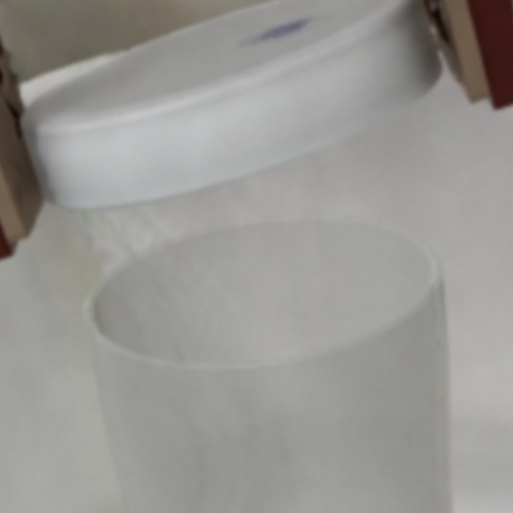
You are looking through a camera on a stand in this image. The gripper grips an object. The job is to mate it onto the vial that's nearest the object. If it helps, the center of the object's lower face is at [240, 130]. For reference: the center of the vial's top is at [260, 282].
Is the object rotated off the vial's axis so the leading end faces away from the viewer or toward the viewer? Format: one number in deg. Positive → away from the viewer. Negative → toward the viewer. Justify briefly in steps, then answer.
Leading end at [240, 130]
10 mm back along its center line: [211, 39]
If it were straight, that would be at [227, 37]
The difference has a component of 2.9 px away from the viewer
At about 2.62 px/mm, that's 2.9 / 2.62 = 1.1 mm
Its tail end leans asin(1.1 / 10) = 6° that way, so its leading end points toward the viewer
So: -6

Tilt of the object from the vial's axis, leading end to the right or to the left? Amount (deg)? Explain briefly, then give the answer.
Leading end at [240, 130]
10 mm back along its center line: [211, 39]
If it were straight, that would be at [227, 37]
The difference has a component of 16.1 px to the left
At about 9.77 px/mm, that's 16.1 / 9.77 = 1.6 mm
Its tail end leans asin(1.6 / 10) = 9° that way, so its leading end points to the right
So: 9° right
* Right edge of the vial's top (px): [441, 256]
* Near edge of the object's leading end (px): [243, 181]
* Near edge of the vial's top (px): [271, 362]
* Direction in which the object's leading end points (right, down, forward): [0.31, 0.89, 0.34]
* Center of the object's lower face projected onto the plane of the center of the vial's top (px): [261, 282]
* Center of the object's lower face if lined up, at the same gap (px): [239, 131]
